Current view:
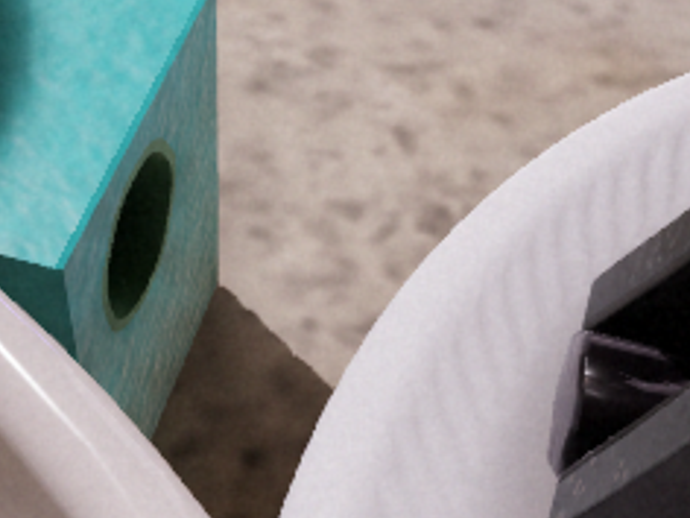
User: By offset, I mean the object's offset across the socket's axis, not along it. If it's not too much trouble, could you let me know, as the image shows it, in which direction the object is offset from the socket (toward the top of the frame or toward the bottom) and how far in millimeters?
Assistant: Toward the bottom of the frame, 5.2 mm

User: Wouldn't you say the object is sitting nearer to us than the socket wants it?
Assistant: No

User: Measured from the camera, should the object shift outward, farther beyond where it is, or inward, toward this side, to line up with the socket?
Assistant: Inward
